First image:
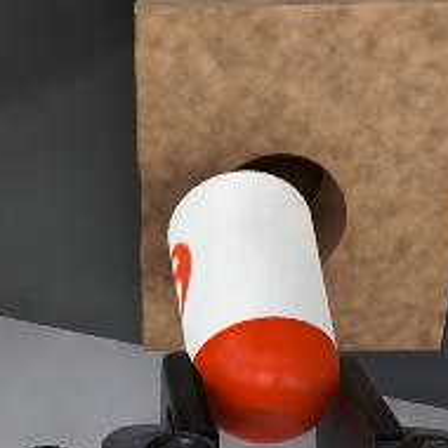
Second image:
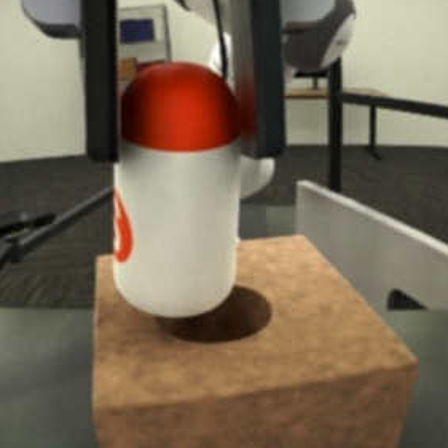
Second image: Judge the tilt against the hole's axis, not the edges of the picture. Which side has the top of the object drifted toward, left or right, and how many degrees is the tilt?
Right, 5°

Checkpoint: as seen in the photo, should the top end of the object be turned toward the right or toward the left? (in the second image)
left

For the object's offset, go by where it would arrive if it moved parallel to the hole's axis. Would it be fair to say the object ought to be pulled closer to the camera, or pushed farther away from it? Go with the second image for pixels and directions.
pulled

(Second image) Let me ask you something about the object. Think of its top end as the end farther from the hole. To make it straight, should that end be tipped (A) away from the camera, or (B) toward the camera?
A

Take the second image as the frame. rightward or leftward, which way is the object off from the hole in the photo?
leftward
